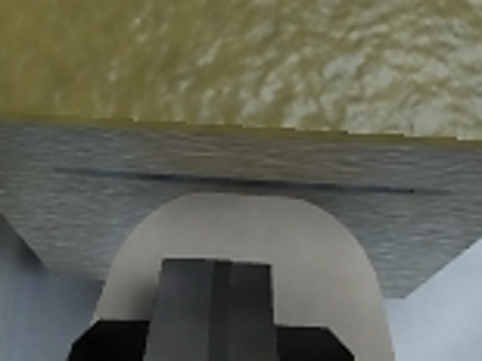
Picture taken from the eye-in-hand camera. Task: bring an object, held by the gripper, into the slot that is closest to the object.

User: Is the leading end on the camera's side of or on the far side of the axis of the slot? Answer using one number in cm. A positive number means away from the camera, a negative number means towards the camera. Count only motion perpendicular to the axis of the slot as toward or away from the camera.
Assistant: 0.58

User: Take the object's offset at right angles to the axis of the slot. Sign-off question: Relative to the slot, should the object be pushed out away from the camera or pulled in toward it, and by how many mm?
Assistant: In toward the camera, 5.8 mm
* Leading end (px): (249, 196)
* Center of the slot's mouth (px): (249, 183)
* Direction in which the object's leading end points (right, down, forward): [0.07, -0.94, 0.32]
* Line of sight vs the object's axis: 78°
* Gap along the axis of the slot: 0.01 cm
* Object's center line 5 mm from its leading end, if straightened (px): (246, 244)
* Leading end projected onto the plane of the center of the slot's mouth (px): (249, 195)
